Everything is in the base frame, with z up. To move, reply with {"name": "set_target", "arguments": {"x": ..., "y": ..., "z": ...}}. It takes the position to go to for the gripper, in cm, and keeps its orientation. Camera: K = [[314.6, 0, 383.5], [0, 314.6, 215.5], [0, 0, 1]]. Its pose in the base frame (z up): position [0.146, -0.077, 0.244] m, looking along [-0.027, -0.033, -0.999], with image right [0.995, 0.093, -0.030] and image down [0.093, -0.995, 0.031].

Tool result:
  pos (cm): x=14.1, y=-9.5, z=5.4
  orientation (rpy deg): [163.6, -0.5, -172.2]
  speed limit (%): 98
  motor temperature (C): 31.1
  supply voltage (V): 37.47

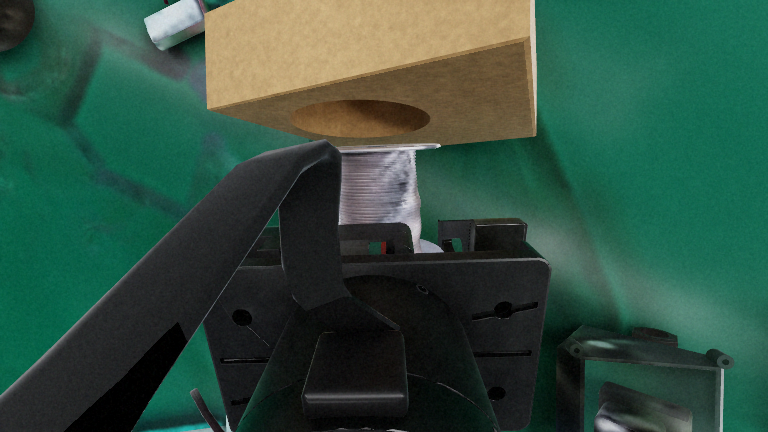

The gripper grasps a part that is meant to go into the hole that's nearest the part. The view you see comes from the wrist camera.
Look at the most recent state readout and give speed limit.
98%
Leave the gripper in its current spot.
{"name": "set_target", "arguments": {"x": 14.1, "y": -9.5, "z": 5.4}}
